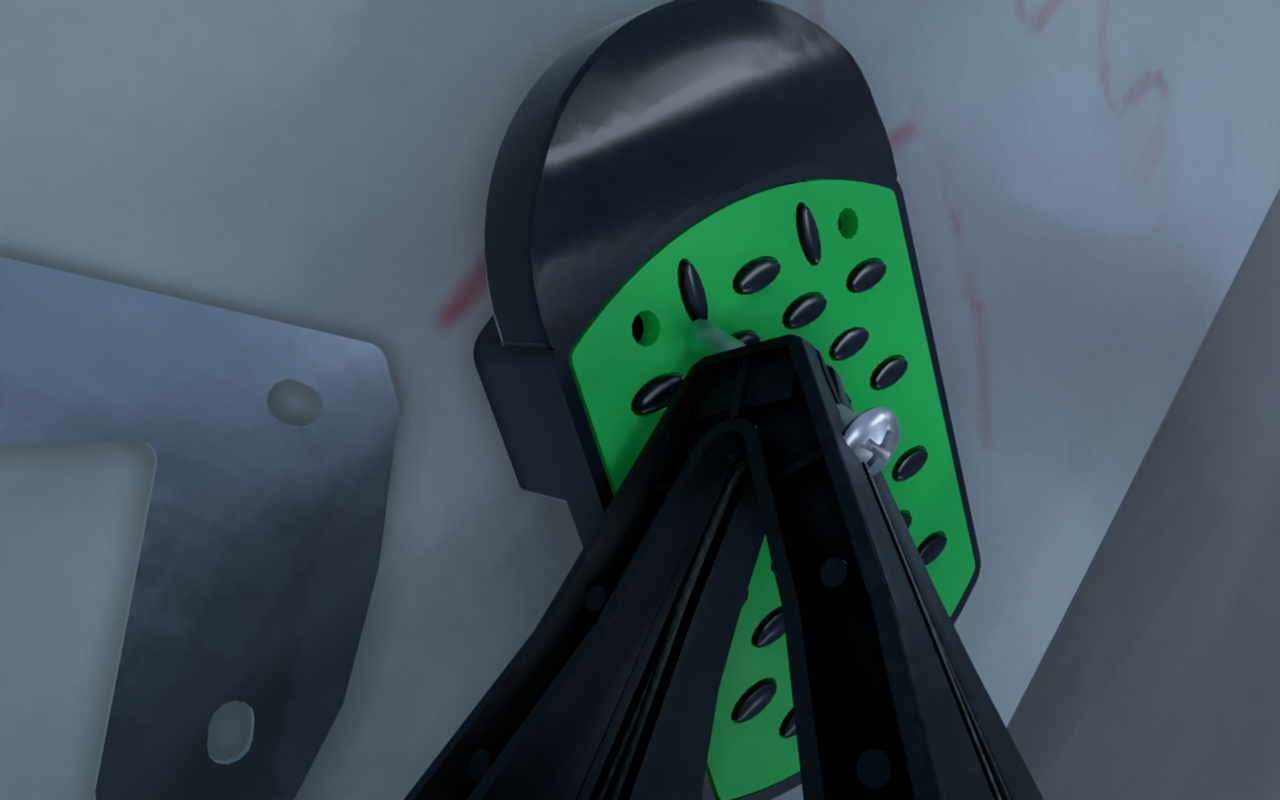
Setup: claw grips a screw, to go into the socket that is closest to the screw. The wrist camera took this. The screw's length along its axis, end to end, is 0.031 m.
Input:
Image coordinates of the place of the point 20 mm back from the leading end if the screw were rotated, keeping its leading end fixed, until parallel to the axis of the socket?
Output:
x=824, y=337

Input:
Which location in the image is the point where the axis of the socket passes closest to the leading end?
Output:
x=660, y=329

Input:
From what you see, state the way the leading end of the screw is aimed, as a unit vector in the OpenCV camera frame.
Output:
[-0.53, -0.42, 0.74]

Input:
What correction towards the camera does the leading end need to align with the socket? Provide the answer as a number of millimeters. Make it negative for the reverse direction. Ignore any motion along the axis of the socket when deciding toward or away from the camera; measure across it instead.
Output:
5.7

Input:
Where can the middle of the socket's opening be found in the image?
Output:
x=646, y=328

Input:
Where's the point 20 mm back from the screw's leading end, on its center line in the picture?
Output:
x=805, y=403

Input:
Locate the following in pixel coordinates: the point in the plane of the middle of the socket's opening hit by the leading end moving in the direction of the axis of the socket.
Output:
x=682, y=333

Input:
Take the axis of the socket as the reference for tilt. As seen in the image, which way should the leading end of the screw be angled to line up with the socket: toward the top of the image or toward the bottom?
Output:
bottom

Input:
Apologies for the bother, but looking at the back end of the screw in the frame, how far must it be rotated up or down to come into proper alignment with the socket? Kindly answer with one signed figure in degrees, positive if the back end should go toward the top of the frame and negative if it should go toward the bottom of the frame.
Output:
+20°

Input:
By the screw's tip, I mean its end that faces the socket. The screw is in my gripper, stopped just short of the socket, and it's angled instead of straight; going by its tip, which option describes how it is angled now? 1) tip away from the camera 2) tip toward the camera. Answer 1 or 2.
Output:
1

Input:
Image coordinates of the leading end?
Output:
x=697, y=333

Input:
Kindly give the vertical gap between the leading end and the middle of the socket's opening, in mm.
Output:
2.6
